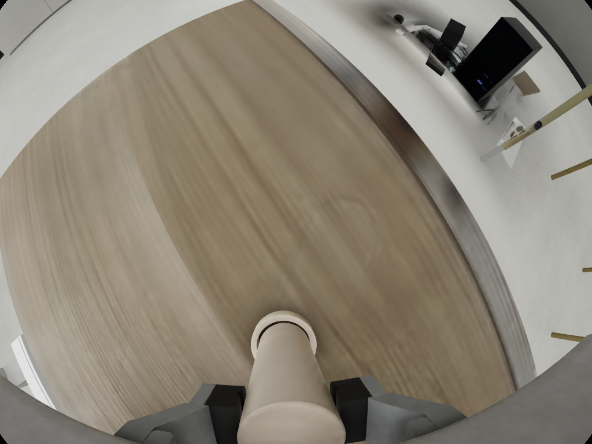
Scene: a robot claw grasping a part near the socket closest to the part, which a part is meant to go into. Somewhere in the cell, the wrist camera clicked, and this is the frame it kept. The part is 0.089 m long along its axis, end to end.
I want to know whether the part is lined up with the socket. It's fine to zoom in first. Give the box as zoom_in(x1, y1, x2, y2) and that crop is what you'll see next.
zoom_in(190, 254, 380, 444)
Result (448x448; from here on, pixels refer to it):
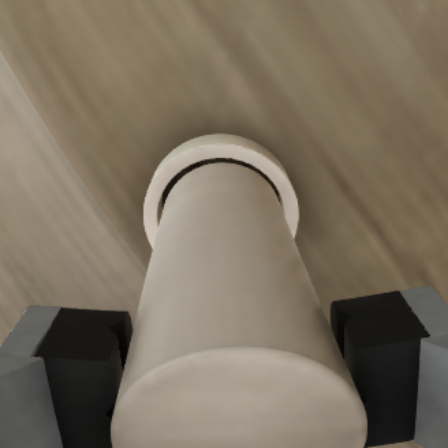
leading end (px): [221, 217]
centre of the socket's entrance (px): [220, 218]
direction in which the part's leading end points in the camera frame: [-0.06, 0.15, 0.99]
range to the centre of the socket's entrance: 15.8 cm
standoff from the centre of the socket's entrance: 4.1 mm
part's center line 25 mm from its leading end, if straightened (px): [223, 253]
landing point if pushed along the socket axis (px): [221, 212]

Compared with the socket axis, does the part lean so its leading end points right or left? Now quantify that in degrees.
0°

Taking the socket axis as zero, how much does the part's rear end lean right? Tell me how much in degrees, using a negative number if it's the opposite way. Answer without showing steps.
0

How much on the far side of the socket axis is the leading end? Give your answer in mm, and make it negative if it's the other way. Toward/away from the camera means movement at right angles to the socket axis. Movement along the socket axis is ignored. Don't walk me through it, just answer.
-1.7

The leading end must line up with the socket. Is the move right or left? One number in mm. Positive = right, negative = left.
-0.3

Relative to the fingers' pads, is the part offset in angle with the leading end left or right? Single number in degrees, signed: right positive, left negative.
-1
